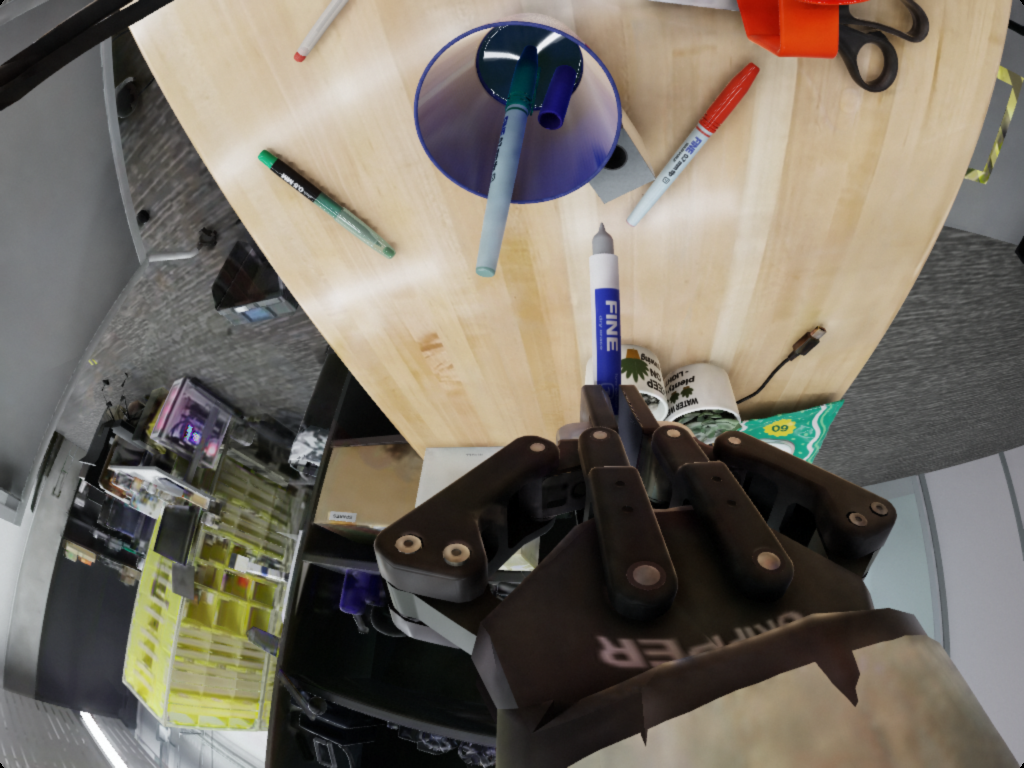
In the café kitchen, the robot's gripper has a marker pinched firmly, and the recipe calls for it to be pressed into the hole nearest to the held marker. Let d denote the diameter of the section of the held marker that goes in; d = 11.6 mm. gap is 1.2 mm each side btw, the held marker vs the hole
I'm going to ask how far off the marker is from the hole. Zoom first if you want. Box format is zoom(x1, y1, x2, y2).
zoom(470, 50, 750, 330)
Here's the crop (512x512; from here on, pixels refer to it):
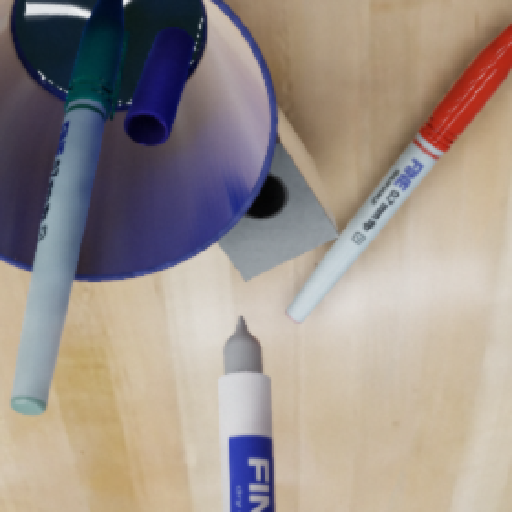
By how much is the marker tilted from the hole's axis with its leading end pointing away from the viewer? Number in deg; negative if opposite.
-33
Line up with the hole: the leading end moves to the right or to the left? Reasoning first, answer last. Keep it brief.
Leading end at (240, 316), hole at (260, 196)
Gap along the axis ≈ 58.9 mm
Pushed straight in, it lands at (226, 197)
Its miss has a component of 33.7 px to the left
Scale that way ≈ 3.58 px/mm
Offset = 33.7 / 3.58 = 9.4 mm
So: Right
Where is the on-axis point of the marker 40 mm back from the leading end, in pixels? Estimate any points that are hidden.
(247, 492)
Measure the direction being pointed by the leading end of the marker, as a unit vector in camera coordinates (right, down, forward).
[0.00, -1.00, 0.00]
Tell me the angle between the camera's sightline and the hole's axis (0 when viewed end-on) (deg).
27 degrees
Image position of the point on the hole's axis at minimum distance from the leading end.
(283, 314)
